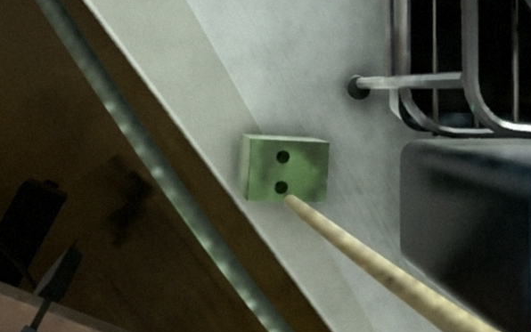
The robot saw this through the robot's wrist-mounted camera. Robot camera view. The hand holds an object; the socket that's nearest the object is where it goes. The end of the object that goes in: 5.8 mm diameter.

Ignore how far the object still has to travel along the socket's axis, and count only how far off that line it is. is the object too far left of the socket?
yes
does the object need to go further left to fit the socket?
no
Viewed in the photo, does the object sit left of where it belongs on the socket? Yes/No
Yes
